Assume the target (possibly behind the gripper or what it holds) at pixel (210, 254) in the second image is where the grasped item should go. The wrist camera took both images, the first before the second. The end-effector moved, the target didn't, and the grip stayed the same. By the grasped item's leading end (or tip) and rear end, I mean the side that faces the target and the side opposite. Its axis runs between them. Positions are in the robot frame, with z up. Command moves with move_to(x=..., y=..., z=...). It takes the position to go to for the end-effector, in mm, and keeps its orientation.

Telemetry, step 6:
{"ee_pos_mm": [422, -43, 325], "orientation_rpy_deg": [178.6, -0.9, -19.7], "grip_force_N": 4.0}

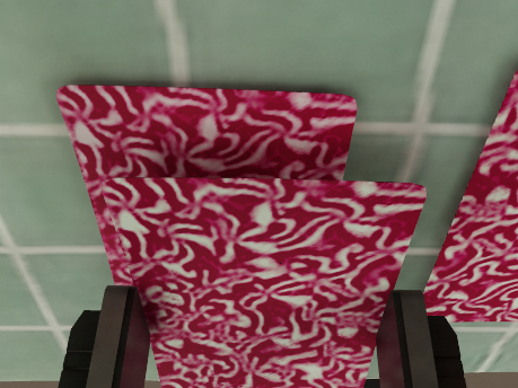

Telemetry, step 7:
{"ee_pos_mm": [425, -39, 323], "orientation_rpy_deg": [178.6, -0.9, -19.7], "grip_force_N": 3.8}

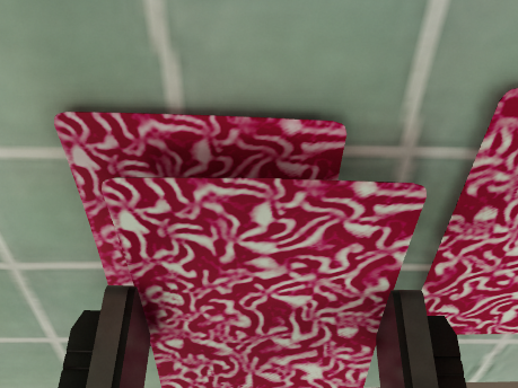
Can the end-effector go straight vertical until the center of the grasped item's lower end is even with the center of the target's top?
move_to(x=425, y=-39, z=305)

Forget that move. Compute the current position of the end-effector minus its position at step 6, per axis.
[3, 4, -2]
